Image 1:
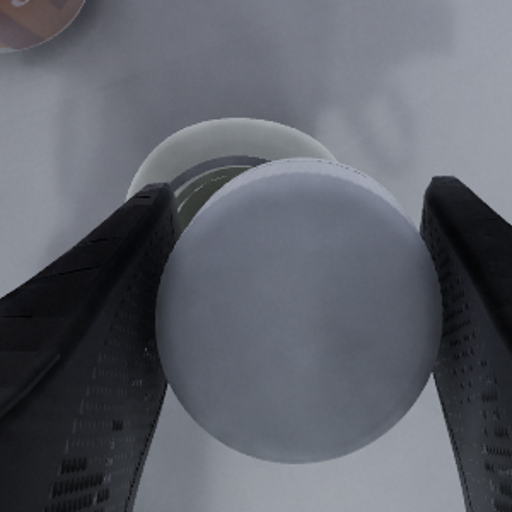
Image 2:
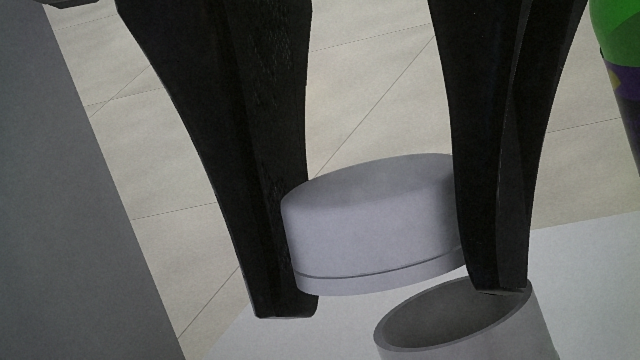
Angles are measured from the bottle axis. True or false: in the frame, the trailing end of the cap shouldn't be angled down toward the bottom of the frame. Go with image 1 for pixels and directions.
True
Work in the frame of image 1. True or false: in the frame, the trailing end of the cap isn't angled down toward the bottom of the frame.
False
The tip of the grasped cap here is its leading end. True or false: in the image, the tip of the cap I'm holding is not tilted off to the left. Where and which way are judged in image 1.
True
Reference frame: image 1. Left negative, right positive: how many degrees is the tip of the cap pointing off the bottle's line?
5°
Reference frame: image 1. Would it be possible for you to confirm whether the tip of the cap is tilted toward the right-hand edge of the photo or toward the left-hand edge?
It is tilted toward the right-hand edge.
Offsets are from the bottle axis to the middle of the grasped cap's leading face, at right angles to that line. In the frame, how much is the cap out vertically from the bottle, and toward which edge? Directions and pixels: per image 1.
3.3 mm, toward the bottom edge
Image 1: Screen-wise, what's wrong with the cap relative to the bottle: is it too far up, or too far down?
It's too far down on the screen.
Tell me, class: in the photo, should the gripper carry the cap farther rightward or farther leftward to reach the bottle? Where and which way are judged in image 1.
It should carry it farther leftward.
